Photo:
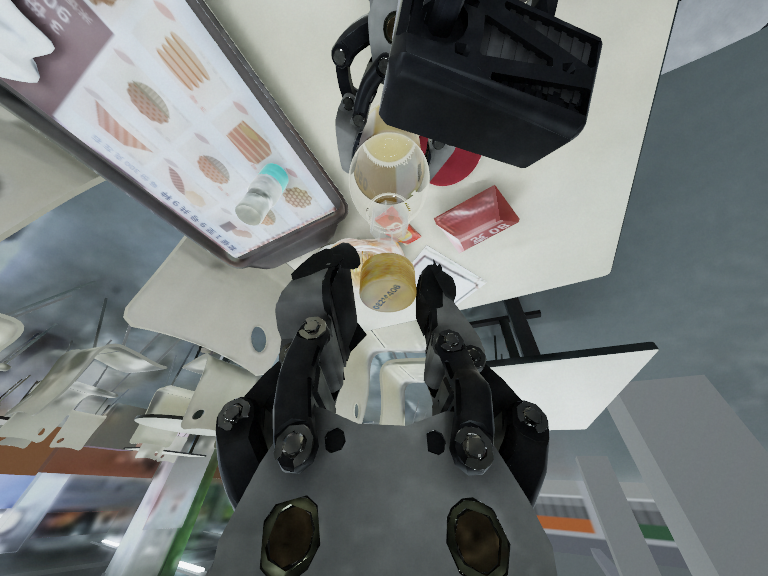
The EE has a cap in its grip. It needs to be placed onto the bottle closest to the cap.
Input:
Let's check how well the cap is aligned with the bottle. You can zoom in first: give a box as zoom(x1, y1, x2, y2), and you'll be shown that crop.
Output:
zoom(330, 190, 470, 330)
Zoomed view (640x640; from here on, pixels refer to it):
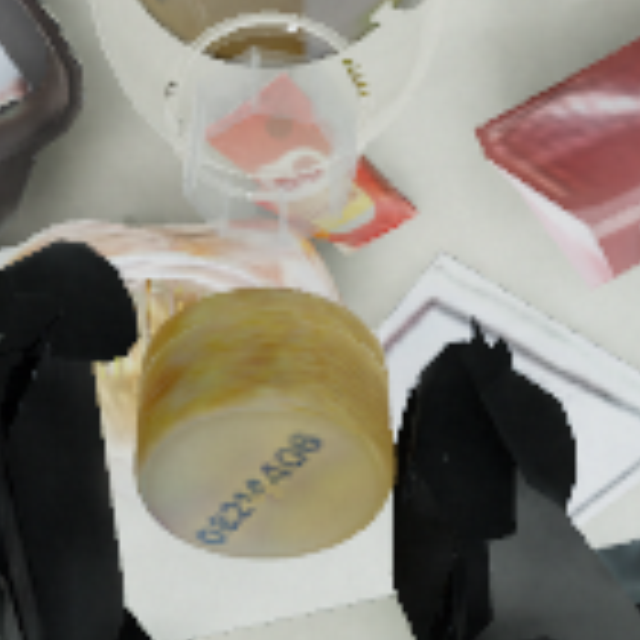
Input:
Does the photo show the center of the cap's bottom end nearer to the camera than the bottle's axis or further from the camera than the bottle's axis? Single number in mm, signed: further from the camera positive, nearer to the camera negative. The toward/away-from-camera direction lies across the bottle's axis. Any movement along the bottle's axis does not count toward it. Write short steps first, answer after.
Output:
Leading end at [263, 377], bottle at [269, 180]
Gap along the axis ≈ 32.5 mm
Pushed straight on, it lands at [267, 207]
Its miss has a component of 26.9 px further from the camera
Scale that way ≈ 6.06 px/mm
Offset = 26.9 / 6.06 = 4.4 mm
Final answer: 4.4
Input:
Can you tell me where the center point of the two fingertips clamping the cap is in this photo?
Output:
[264, 388]
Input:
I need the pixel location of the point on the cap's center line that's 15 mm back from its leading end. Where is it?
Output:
[264, 475]
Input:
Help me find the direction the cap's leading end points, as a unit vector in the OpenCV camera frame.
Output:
[0.01, -0.76, 0.65]
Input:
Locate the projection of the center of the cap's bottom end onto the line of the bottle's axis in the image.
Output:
[266, 350]
